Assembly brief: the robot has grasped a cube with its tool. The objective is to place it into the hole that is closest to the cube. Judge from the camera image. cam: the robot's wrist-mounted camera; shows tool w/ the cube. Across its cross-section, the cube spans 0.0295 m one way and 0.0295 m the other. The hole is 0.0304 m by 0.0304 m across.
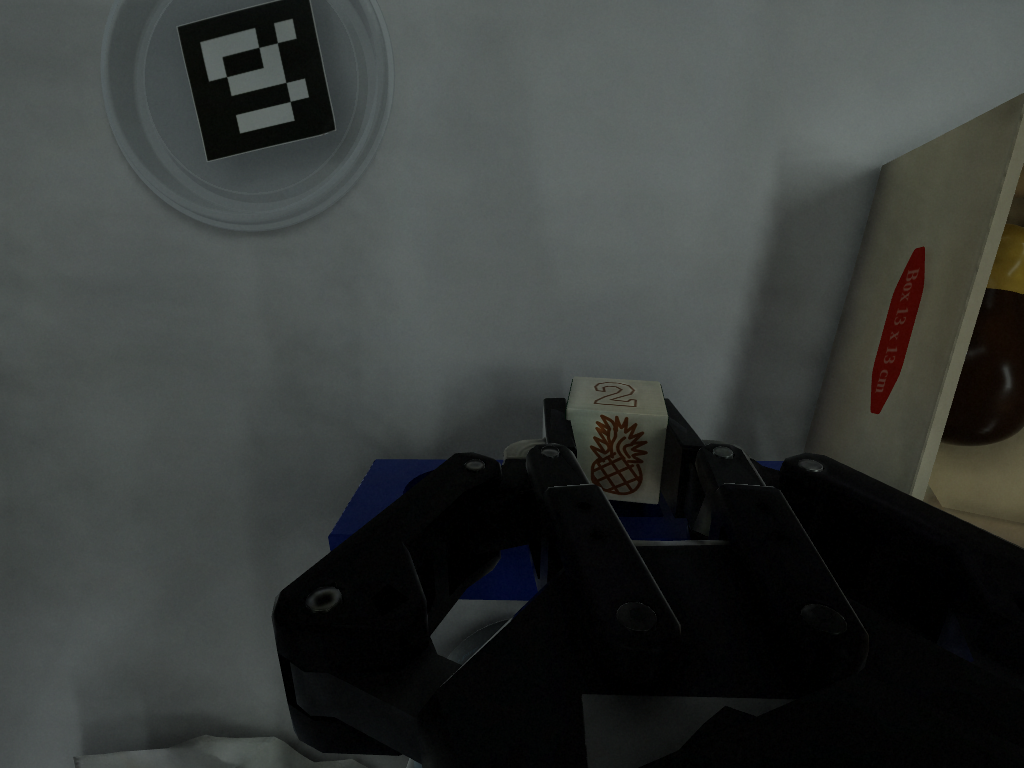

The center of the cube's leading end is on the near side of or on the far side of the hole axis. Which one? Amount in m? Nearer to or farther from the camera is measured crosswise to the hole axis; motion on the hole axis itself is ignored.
0.002 m to the near side
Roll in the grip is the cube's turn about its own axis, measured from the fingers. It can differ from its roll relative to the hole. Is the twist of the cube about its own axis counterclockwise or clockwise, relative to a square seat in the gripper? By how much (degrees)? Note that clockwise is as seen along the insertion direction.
10° clockwise
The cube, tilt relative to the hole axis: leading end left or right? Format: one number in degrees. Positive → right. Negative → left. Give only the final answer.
-1
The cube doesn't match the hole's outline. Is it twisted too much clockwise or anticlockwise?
clockwise
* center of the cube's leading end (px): (610, 476)
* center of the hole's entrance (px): (608, 490)
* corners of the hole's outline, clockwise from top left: (562, 468), (645, 468), (664, 517), (566, 516)
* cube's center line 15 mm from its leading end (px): (613, 435)
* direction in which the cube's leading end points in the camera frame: [0.00, 0.94, 0.35]
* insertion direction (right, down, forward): [0.02, 0.94, 0.35]
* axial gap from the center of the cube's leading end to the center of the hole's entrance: 0.007 m
